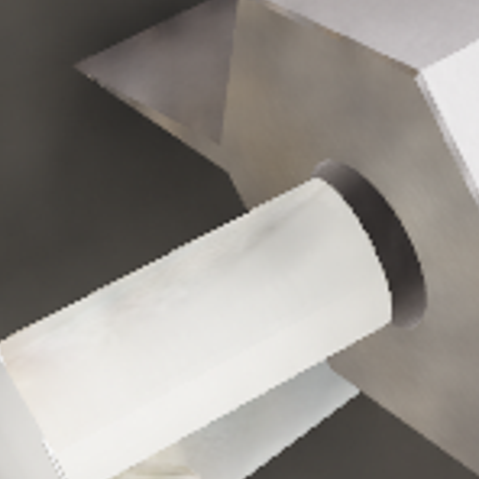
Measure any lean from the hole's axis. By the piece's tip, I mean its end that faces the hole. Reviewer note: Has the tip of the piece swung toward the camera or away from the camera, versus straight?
The tip has swung 10° toward the camera.
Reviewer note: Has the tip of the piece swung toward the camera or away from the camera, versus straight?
The tip has swung 10° toward the camera.
